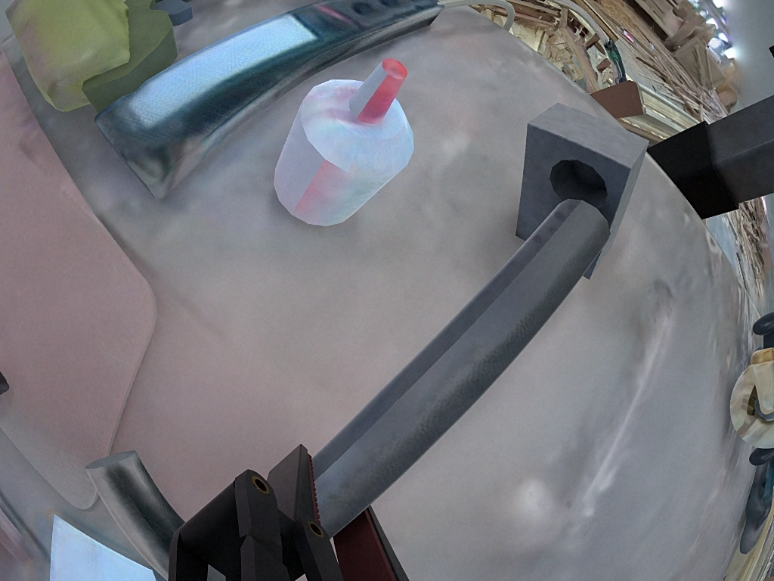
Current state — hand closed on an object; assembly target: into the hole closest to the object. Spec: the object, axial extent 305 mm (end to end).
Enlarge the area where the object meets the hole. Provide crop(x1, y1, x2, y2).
crop(400, 110, 720, 430)
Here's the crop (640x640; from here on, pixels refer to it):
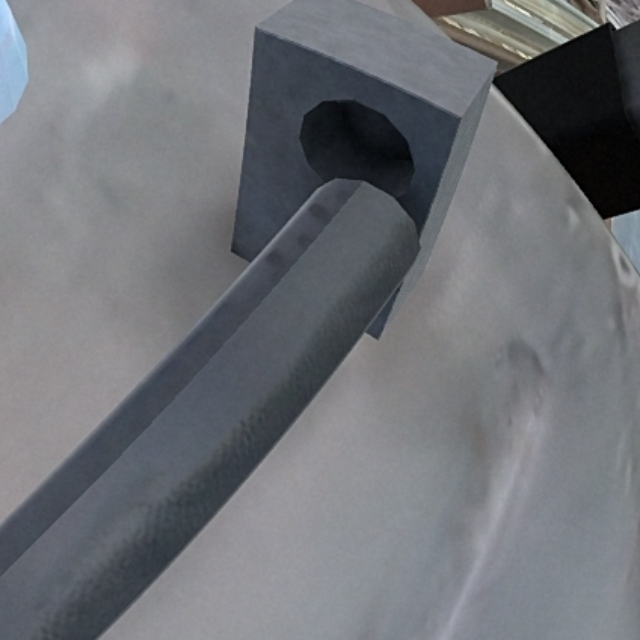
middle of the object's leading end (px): (365, 226)
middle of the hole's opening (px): (355, 152)
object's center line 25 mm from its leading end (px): (327, 276)
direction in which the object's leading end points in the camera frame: [0.71, -0.66, 0.23]
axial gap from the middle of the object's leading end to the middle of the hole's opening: 14 mm
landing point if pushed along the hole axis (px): (383, 204)
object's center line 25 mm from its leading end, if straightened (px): (329, 271)
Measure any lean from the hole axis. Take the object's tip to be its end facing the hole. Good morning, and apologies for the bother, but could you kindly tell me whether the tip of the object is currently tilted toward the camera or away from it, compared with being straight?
Toward
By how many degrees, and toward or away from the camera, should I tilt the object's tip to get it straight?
5 degrees, away from the camera.
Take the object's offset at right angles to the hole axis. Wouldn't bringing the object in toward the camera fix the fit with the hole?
Yes
